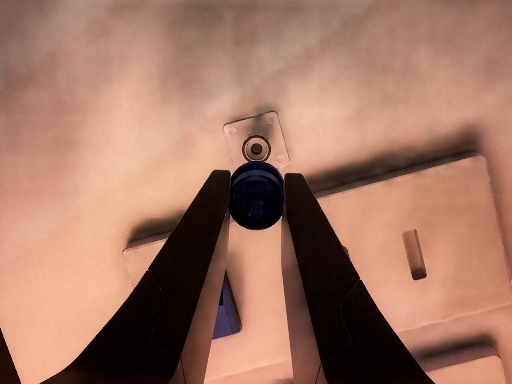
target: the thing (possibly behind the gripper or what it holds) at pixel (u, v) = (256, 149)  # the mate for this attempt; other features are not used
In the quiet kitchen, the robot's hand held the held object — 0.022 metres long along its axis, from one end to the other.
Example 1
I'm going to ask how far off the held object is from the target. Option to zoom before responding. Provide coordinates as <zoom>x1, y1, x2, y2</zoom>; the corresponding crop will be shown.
<zoom>180, 110, 330, 260</zoom>
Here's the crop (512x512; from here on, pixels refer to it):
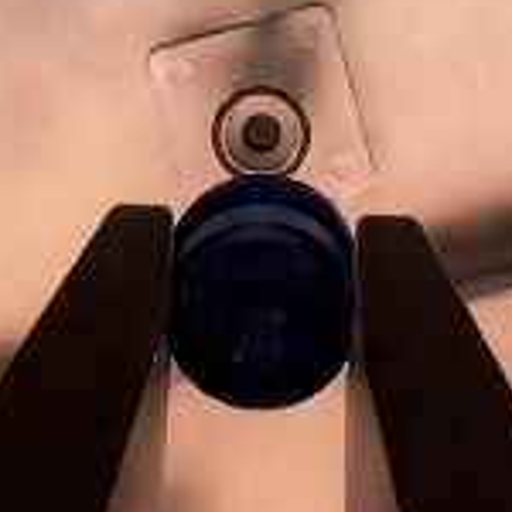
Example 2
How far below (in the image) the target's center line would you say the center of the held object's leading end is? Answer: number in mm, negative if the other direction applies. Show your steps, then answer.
Leading end at (262, 267), target at (261, 136)
Gap along the axis ≈ 20.0 mm
Pushed straight on, it lands at (262, 227)
Its miss has a component of 91.6 px down in the image
Scale that way ≈ 11.71 px/mm
Offset = 91.6 / 11.71 = 7.8 mm
Final answer: 7.8
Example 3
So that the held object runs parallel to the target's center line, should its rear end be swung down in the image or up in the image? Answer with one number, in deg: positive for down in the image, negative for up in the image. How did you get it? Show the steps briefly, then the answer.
Leading end at (262, 267)
20 mm back along its center line: (260, 339)
If it were straight, that would be at (261, 319)
The difference has a component of 20.7 px down in the image
At about 15.24 px/mm, that's 20.7 / 15.24 = 1.4 mm
Its rear end leans asin(1.4 / 20) = 4° that way, so its leading end points up in the image
Final answer: -4
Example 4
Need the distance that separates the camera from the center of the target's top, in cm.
15.9 cm
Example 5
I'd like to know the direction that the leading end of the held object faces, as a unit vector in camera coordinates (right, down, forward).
[0.01, -0.24, 0.97]
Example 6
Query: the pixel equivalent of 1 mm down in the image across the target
11.8
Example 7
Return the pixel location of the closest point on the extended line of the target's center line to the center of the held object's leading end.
(260, 162)
